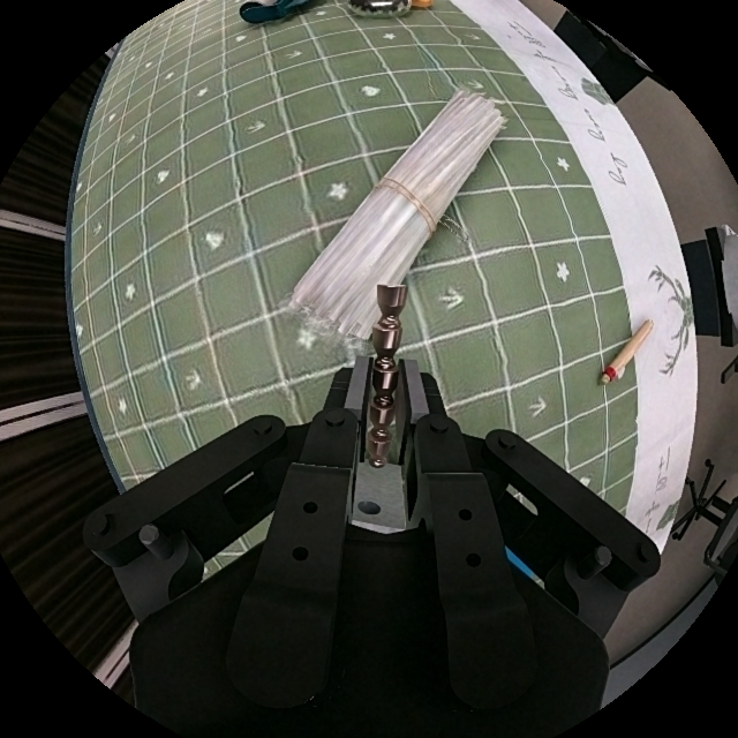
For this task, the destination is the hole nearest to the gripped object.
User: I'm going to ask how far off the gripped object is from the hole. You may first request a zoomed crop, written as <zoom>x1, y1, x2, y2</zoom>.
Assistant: <zoom>240, 350, 440, 550</zoom>
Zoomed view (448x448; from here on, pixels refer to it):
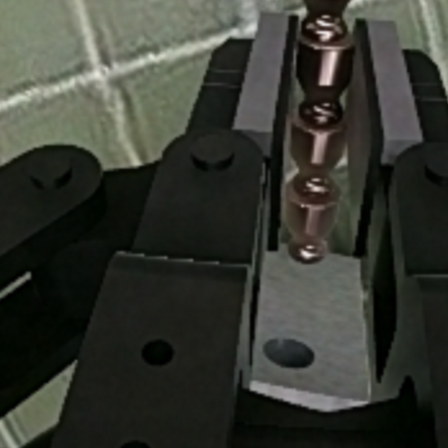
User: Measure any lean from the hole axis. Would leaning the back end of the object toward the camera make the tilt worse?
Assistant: Yes
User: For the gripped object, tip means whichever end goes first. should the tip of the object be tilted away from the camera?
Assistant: no
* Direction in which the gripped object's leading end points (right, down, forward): [-0.06, 0.94, 0.33]
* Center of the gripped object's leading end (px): x=306, y=253
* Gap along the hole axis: 29 mm
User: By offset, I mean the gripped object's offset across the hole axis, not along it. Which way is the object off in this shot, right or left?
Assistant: It's off to the left.
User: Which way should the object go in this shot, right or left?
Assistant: It should go right.
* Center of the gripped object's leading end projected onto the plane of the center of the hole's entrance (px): x=279, y=360
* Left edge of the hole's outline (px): x=263, y=346
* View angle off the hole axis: 56°
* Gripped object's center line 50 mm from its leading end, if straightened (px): x=363, y=17
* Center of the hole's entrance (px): x=288, y=352
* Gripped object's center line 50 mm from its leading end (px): x=326, y=23
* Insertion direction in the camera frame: [-0.21, 0.97, 0.13]
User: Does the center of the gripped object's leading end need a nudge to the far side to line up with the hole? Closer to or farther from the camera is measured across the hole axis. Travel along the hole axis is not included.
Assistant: Yes
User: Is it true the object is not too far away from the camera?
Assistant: Yes
